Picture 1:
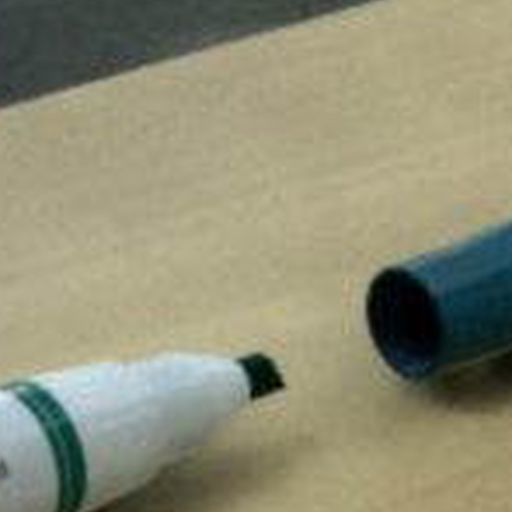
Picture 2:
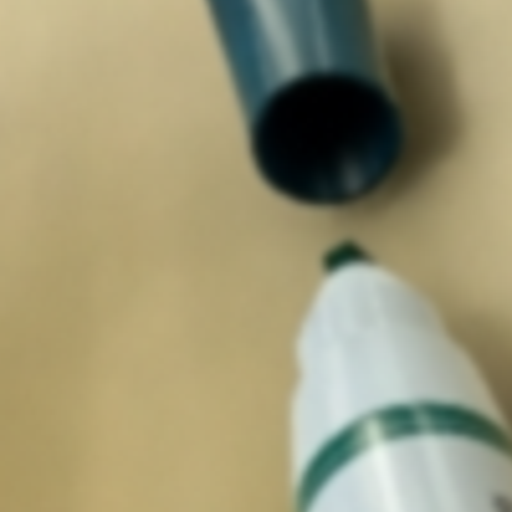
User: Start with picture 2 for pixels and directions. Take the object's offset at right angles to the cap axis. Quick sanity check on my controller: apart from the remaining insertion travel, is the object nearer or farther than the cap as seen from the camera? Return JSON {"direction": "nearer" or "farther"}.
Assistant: {"direction": "farther"}
